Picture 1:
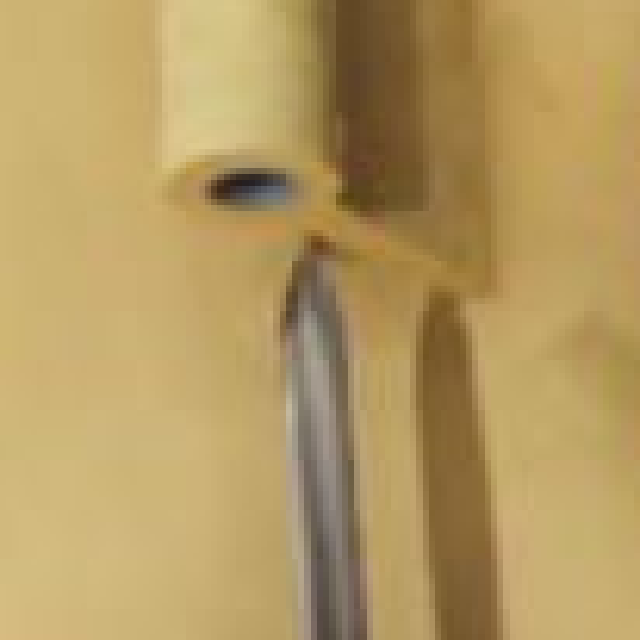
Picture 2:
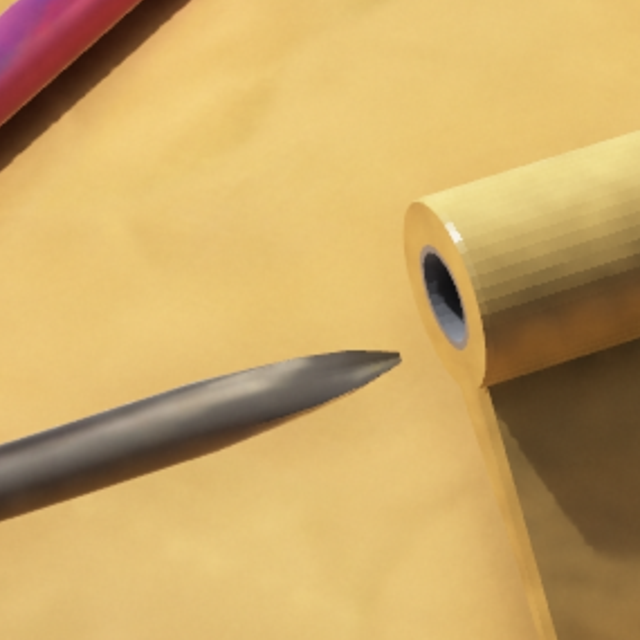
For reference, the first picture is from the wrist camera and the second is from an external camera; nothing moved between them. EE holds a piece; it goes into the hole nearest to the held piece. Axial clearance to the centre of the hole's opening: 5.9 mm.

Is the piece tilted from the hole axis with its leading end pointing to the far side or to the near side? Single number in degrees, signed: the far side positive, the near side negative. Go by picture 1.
0

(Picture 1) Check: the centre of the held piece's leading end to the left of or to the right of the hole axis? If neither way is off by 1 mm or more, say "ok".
right

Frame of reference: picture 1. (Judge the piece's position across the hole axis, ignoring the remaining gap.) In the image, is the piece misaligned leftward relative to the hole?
No
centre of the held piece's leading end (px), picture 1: (308, 248)
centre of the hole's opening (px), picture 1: (252, 189)
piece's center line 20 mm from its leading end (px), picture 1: (317, 465)
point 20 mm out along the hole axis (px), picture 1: (260, 401)
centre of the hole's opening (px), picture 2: (443, 296)
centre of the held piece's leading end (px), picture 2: (399, 357)
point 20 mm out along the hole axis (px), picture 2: (206, 370)
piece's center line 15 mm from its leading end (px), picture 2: (218, 412)
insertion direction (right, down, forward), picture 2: [0.93, -0.27, 0.23]
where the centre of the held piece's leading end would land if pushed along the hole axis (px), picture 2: (469, 335)
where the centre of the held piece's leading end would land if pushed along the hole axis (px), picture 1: (306, 188)
